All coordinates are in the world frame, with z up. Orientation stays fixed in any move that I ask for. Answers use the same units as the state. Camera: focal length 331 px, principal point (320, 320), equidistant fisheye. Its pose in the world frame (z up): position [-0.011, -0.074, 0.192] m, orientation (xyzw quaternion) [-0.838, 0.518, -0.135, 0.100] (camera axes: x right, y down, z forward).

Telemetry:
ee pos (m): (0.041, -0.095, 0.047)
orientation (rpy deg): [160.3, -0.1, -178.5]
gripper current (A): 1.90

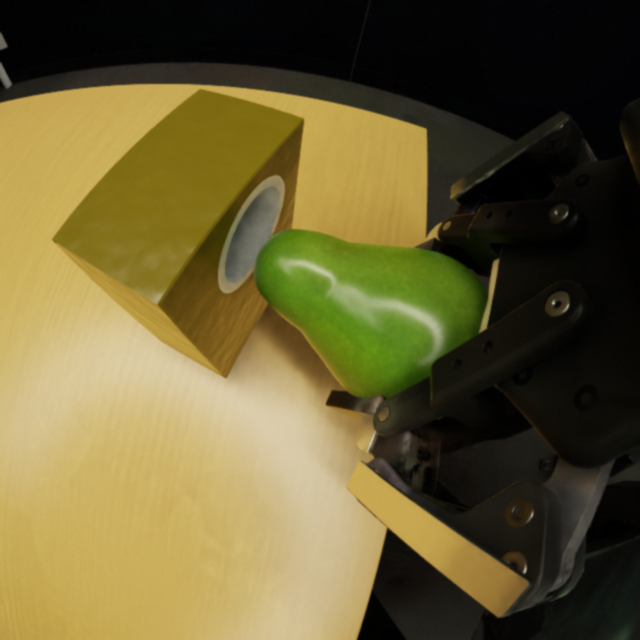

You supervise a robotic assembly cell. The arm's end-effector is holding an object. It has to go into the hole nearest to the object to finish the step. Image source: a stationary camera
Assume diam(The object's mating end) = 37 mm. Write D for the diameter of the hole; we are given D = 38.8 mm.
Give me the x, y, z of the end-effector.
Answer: (0.041, -0.095, 0.047)
